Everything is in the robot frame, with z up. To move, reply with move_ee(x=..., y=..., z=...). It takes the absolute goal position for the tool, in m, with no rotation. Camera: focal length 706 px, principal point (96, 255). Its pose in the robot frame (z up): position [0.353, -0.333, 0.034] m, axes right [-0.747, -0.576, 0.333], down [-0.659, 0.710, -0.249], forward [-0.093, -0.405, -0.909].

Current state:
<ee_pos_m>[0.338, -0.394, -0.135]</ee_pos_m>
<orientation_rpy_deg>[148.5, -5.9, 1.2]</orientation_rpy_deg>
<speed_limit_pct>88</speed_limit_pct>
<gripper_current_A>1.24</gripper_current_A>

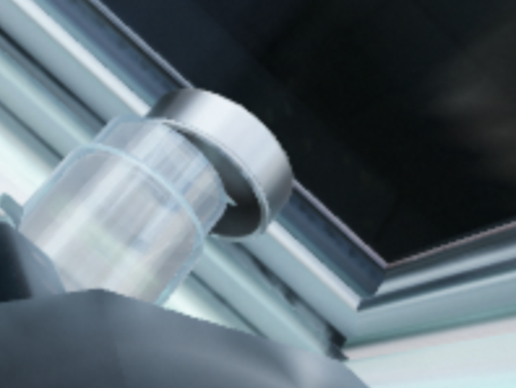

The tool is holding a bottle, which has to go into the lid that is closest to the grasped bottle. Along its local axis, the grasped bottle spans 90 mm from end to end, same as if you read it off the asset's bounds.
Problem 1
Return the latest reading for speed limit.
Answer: 88%
